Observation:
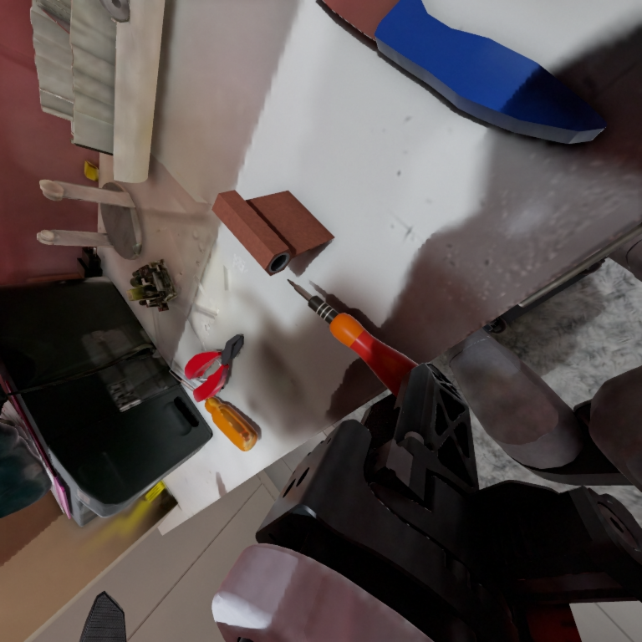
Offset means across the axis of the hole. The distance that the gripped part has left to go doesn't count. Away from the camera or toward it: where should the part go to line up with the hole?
Toward it
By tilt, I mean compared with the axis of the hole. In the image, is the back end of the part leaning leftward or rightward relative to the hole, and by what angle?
Rightward, 8°
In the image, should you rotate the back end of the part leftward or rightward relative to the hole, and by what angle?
Leftward, 8°
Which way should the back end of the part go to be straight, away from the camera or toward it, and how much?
Away from the camera, 2 degrees.
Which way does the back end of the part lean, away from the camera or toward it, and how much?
Toward the camera, 2 degrees.
